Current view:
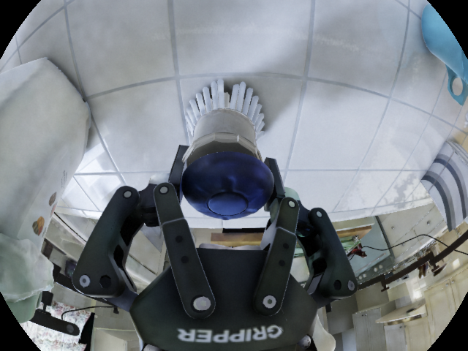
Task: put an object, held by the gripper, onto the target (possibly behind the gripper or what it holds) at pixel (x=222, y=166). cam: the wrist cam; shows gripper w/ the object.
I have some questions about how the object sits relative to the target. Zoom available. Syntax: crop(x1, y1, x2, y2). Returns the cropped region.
crop(160, 80, 330, 250)
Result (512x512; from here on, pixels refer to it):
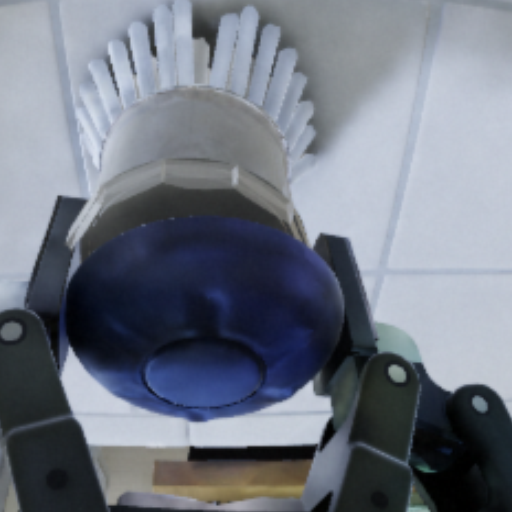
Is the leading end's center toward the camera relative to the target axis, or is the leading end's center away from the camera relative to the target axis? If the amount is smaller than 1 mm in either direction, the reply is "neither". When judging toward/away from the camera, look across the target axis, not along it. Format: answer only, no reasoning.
Away
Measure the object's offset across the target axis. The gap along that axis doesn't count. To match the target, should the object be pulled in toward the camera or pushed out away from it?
Pulled in
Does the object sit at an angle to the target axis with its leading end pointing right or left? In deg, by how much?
1 degree left
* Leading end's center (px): [203, 323]
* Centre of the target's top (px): [189, 259]
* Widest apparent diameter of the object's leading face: 278 px
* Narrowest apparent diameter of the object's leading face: 186 px
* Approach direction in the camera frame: [-0.01, -0.70, 0.71]
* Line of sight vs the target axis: 42 degrees
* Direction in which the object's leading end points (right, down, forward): [-0.03, -0.71, 0.70]
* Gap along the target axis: 11.8 mm
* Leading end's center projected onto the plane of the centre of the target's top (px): [204, 284]
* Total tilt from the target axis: 1 degree
